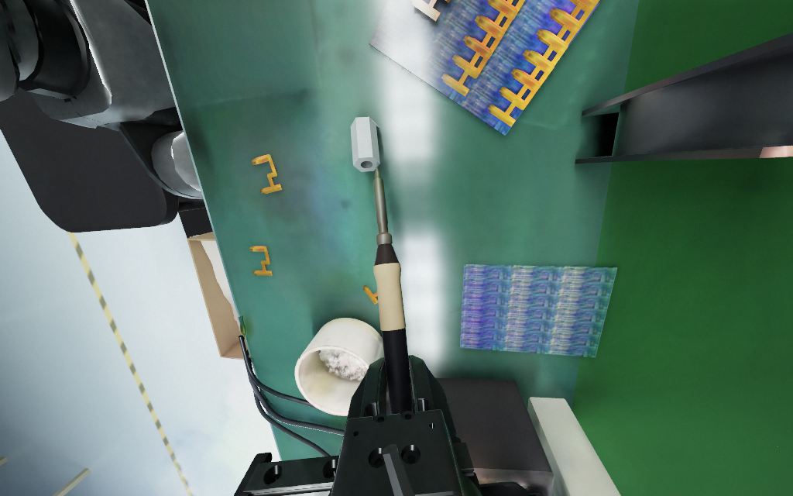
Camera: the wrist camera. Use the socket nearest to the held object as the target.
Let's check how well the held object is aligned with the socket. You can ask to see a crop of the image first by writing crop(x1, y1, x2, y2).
crop(320, 110, 420, 210)
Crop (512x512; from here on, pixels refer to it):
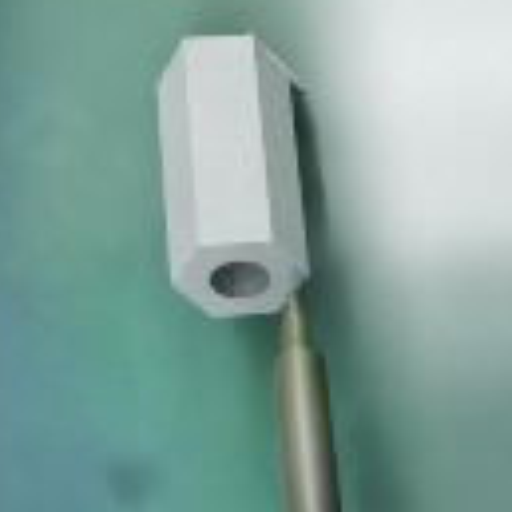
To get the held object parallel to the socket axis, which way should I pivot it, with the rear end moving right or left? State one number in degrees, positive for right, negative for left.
0
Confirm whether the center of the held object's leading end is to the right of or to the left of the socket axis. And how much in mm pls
7.7 mm right
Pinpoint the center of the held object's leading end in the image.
[291, 291]
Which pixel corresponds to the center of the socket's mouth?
[240, 280]
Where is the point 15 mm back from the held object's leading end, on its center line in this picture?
[301, 381]
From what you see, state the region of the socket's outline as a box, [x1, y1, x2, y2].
[209, 261, 271, 298]
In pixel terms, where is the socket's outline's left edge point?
[209, 282]
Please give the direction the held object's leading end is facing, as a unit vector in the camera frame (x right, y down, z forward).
[-0.11, -0.98, 0.19]
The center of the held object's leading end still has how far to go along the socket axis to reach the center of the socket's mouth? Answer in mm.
2.6 mm
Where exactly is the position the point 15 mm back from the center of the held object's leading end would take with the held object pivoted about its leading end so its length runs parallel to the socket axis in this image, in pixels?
[300, 377]
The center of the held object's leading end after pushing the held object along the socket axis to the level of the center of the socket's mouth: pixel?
[290, 276]
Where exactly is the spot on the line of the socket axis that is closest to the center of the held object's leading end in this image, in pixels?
[241, 295]
